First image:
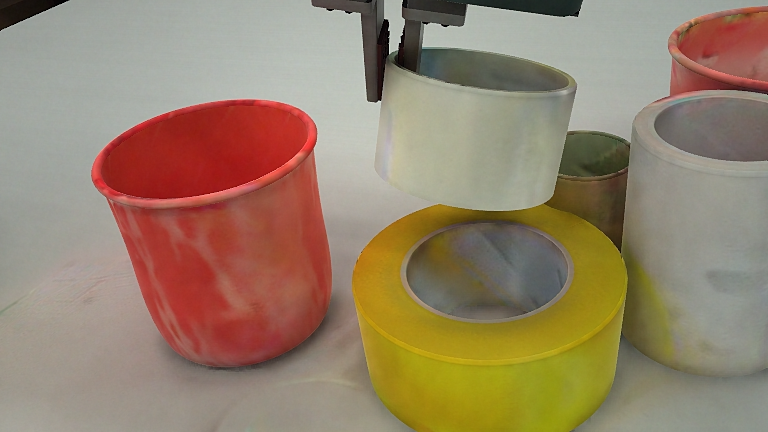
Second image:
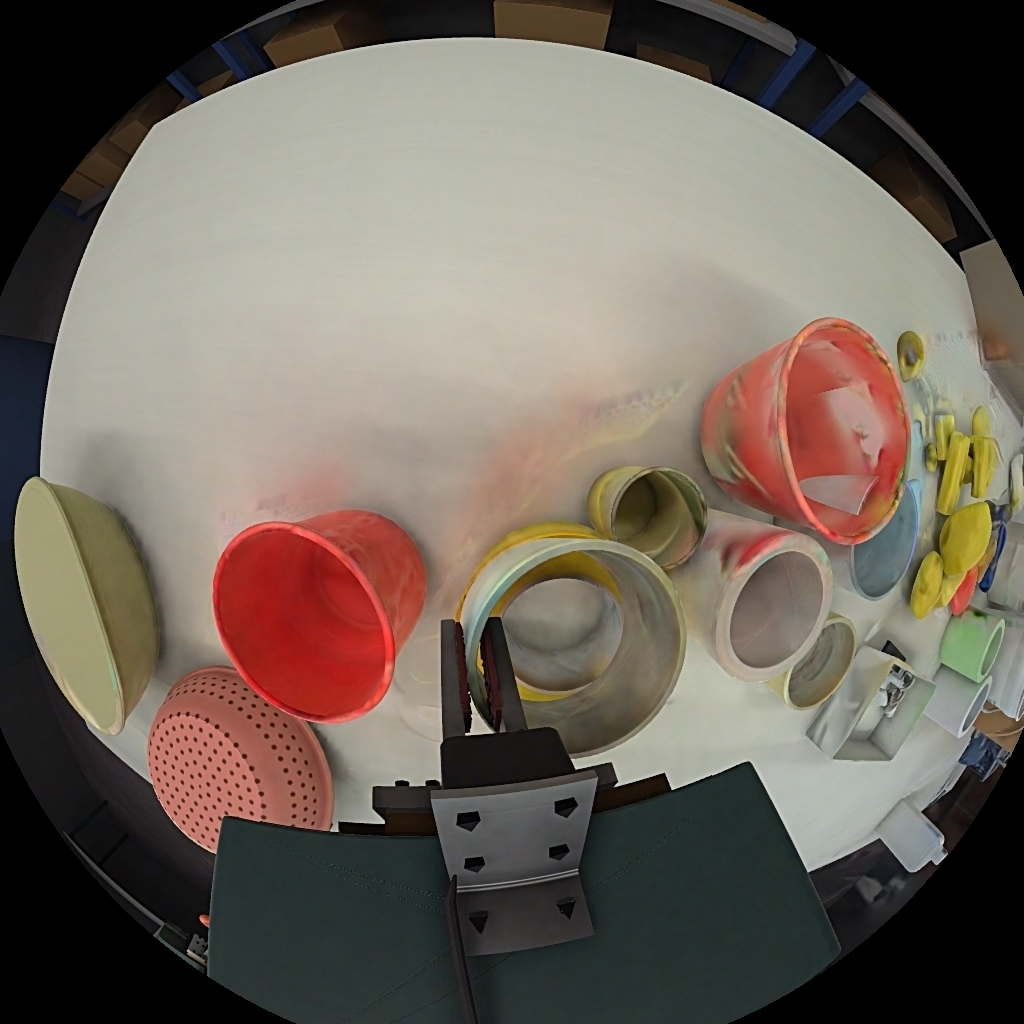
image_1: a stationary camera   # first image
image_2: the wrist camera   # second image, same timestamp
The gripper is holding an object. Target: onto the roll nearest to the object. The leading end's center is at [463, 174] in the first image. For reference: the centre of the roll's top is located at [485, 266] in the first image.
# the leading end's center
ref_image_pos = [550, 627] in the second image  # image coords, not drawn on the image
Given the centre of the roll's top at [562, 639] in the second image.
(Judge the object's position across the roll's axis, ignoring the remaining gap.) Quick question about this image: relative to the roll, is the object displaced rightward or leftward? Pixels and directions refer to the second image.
It's displaced leftward.
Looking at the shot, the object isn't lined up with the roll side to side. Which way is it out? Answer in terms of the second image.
Left
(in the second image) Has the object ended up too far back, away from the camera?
No
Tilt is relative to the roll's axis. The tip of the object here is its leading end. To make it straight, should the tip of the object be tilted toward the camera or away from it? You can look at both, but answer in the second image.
The tip should be tilted 8° toward the camera.
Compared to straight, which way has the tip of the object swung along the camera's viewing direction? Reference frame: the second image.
Away from the camera
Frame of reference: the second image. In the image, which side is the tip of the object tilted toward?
Left
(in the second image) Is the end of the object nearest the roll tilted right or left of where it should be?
left
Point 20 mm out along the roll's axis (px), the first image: [484, 233]
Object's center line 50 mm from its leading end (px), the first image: [479, 76]
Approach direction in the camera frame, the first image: [0.10, 0.84, 0.53]
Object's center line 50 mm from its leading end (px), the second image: [584, 656]
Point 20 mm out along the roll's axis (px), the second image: [566, 654]
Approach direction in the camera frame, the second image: [0.01, -0.13, 0.99]
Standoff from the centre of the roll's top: 38.3 mm
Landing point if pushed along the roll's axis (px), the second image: [544, 600]
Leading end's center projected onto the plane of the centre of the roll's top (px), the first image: [466, 237]
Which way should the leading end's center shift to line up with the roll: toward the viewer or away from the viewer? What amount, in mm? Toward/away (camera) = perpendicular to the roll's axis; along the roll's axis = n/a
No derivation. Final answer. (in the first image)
Toward, 26.9 mm
